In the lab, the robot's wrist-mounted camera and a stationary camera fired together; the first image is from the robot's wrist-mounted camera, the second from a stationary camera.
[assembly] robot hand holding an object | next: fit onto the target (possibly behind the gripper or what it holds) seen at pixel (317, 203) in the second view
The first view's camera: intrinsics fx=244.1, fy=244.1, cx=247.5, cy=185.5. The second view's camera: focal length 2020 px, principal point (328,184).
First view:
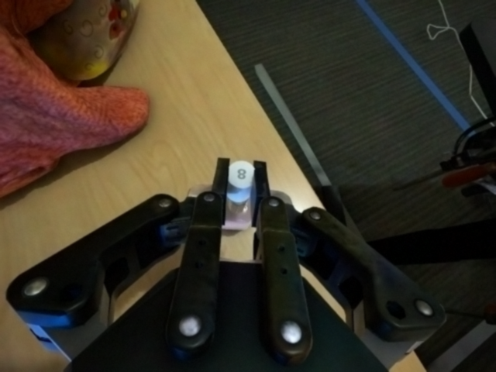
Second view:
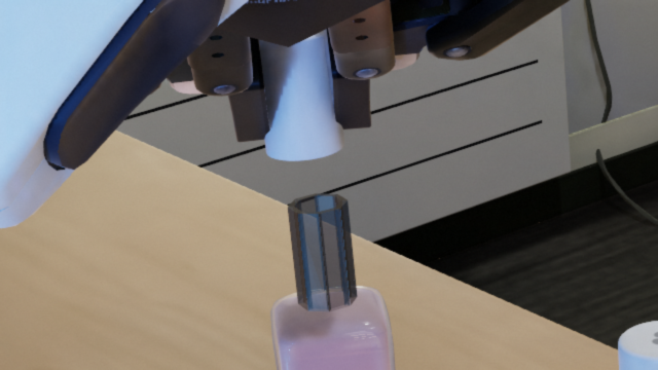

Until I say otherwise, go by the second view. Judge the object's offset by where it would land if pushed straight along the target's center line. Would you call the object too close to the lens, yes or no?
No

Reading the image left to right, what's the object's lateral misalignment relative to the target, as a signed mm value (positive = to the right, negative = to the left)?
-1.4 mm

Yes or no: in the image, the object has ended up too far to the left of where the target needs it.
Yes
